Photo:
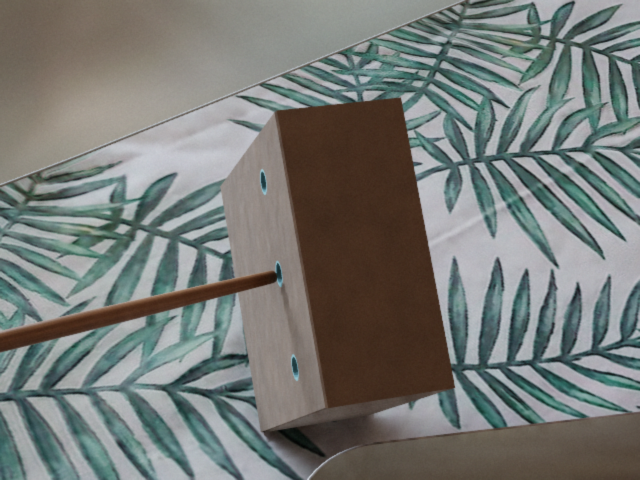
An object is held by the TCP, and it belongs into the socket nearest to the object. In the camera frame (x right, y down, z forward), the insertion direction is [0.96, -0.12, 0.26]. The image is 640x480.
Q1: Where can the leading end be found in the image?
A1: (275, 275)
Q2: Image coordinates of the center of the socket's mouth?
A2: (279, 273)
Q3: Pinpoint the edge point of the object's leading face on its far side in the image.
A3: (273, 276)
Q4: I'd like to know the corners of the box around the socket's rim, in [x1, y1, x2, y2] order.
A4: [276, 263, 281, 284]
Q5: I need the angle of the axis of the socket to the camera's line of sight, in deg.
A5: 77°
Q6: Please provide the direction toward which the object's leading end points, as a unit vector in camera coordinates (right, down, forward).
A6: [0.88, -0.20, 0.43]
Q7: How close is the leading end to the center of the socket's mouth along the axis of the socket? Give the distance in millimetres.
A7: 1 mm
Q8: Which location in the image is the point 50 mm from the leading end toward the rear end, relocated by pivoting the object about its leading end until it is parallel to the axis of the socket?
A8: (98, 299)
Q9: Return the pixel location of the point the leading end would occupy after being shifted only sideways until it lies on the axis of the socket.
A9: (275, 274)
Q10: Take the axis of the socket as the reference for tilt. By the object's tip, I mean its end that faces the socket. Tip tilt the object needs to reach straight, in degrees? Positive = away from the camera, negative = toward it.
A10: -11°
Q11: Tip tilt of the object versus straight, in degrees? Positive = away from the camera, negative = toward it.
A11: +11°
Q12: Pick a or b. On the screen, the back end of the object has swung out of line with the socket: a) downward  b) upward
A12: a
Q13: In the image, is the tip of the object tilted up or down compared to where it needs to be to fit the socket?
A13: up
